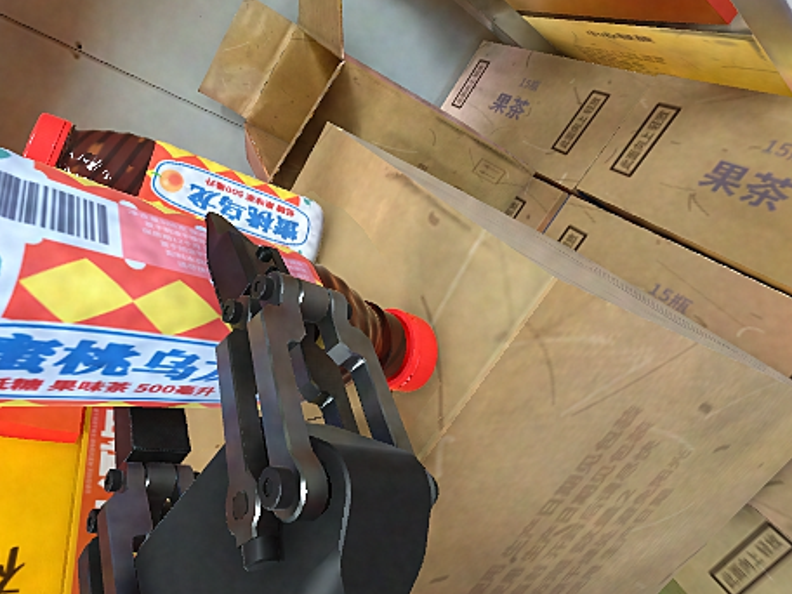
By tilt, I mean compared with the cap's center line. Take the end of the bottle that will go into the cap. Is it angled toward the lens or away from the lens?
Away from the lens
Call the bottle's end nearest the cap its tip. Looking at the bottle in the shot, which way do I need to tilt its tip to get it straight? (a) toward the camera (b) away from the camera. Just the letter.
a
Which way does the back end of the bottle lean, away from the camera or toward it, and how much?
Toward the camera, 10 degrees.
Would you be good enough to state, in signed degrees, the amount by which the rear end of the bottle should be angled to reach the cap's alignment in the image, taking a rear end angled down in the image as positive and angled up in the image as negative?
-3°
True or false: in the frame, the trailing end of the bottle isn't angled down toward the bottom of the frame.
False
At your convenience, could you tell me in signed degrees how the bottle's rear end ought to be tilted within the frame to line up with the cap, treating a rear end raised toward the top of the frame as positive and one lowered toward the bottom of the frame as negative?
+3°
